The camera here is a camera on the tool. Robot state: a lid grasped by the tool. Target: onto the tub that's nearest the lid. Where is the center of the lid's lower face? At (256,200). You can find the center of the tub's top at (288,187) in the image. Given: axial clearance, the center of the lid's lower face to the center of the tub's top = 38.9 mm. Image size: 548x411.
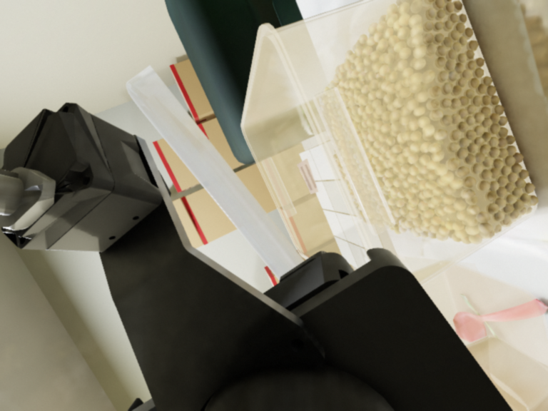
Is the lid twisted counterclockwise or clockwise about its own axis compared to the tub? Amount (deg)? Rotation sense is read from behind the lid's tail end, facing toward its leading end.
0.9 degrees clockwise
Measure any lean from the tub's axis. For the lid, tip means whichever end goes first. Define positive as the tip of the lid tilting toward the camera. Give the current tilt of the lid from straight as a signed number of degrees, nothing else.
6.2
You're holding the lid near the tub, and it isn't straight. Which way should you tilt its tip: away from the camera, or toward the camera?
away
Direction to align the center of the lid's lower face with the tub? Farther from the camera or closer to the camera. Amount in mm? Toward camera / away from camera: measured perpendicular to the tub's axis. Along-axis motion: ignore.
Hard to tell from this view: probably between 3 mm closer and 17 mm farther. A closer look or another angle would help.
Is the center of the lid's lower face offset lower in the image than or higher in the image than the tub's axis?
higher
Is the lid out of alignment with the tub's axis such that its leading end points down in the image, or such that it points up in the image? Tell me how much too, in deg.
12.9 degrees up
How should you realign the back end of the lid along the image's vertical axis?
Tilt it up
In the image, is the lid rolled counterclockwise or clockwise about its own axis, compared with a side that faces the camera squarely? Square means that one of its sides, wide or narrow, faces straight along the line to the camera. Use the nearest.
clockwise
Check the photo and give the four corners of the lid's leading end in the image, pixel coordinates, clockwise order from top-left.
(138,50), (372,346), (295,251), (207,138)
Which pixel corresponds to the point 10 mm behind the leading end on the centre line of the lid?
(248,206)
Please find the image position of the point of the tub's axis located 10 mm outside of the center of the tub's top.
(280,191)
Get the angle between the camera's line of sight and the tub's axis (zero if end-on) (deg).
76.2
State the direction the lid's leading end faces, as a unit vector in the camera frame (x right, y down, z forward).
[0.78, -0.62, 0.04]
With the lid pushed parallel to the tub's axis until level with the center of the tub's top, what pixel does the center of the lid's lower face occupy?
(288,185)
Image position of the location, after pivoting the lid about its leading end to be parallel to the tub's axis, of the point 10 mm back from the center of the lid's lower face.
(247,204)
